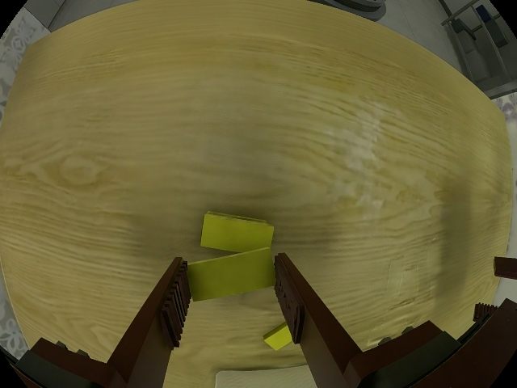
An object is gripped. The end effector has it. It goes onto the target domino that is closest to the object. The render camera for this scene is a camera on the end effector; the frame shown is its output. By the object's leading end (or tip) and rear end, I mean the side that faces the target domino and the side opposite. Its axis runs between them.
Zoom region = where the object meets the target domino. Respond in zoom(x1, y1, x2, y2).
zoom(160, 160, 310, 310)
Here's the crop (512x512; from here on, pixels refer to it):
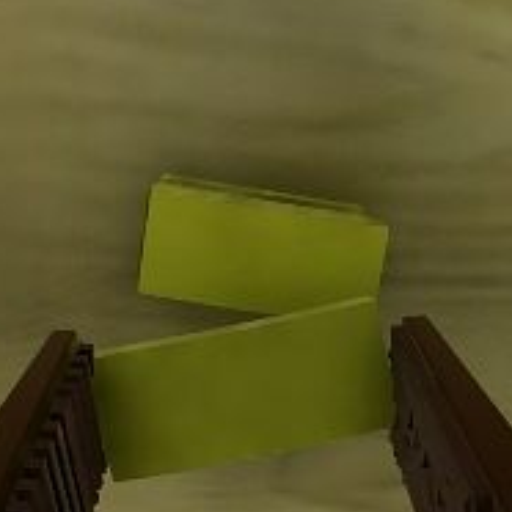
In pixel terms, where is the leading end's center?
(241, 386)
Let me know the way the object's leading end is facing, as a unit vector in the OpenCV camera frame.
[-0.11, 0.15, 0.98]
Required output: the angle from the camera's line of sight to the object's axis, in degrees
13
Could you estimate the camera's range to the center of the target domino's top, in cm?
13.3 cm
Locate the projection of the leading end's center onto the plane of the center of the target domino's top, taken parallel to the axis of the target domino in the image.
(244, 337)
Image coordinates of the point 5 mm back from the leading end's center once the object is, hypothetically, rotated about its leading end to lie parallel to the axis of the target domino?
(241, 398)
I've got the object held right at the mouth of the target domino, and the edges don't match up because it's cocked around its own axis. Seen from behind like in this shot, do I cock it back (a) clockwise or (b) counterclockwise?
a
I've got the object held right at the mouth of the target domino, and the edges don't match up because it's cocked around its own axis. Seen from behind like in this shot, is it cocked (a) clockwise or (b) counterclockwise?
b
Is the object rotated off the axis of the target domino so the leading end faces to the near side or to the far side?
Far side
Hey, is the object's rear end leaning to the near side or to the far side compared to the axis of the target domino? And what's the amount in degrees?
9 degrees to the near side
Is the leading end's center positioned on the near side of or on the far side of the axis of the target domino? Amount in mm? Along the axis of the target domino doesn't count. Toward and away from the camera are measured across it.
15 mm to the far side
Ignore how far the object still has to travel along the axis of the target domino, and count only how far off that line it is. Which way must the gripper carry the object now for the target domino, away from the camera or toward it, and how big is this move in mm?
Toward the camera, 15 mm.
